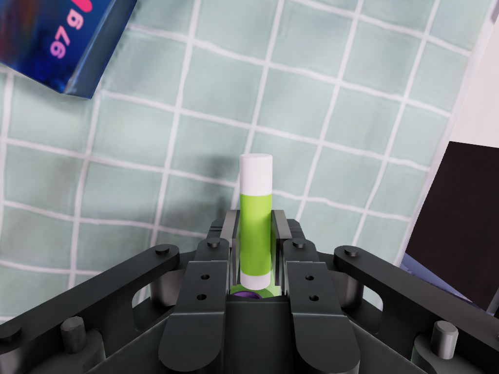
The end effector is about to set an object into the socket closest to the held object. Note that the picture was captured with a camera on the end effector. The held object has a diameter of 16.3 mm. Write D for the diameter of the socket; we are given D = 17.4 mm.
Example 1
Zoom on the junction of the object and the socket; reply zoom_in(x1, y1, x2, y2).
zoom_in(130, 174, 330, 374)
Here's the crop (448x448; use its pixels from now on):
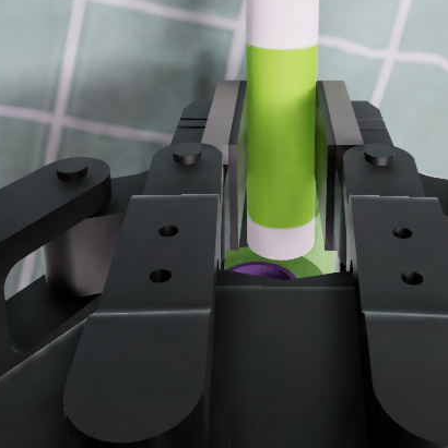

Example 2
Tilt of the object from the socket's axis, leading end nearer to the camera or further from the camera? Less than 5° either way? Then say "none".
none

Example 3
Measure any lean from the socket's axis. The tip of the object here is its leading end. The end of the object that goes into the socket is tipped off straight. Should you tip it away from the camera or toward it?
away

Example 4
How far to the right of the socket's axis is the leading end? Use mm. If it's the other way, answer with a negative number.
5.7

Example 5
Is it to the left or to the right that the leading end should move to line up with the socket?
Left

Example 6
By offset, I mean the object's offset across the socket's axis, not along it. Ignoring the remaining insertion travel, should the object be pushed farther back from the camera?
No.
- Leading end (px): (280, 243)
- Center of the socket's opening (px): (256, 286)
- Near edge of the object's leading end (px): (281, 261)
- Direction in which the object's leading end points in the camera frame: [0.00, 0.97, 0.22]
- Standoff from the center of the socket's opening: 7.3 mm
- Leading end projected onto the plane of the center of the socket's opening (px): (280, 269)
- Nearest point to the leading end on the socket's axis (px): (256, 259)
